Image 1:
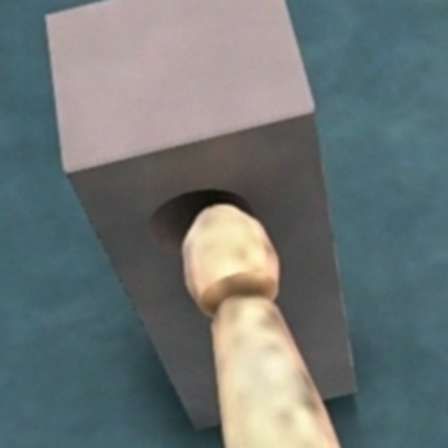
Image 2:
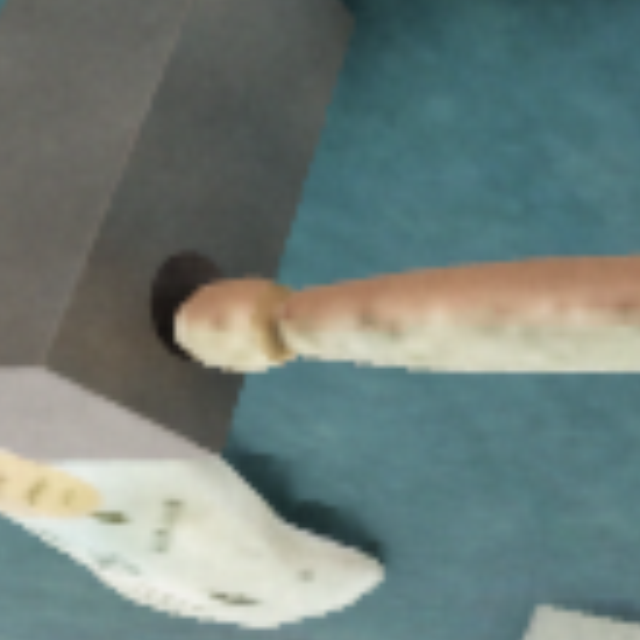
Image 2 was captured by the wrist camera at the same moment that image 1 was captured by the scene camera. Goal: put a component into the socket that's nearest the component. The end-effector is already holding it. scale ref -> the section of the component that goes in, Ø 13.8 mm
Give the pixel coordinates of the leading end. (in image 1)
(215, 211)
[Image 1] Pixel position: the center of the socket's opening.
(201, 223)
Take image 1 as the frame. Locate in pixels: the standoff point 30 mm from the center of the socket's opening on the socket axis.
(233, 391)
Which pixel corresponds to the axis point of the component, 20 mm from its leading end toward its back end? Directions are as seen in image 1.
(245, 319)
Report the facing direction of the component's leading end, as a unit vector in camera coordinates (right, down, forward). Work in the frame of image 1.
[-0.24, -0.82, 0.52]
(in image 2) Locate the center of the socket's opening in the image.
(192, 305)
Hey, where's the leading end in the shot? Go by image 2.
(182, 326)
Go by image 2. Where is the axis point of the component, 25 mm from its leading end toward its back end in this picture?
(337, 321)
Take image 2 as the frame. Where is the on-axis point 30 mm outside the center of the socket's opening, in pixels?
(379, 300)
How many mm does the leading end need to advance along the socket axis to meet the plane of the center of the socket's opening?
2.1 mm
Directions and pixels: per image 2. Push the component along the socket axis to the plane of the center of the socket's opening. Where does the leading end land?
(169, 326)
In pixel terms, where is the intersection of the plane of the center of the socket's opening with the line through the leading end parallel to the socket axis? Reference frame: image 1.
(213, 200)
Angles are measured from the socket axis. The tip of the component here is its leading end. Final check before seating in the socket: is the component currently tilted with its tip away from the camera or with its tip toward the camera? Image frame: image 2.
It is tilted with its tip 4° away from the camera.
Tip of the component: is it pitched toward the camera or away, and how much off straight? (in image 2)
Away, 4°
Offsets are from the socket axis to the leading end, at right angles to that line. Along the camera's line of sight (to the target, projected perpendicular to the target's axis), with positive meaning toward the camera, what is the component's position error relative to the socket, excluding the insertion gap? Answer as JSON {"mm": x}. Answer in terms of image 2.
{"mm": 4.9}
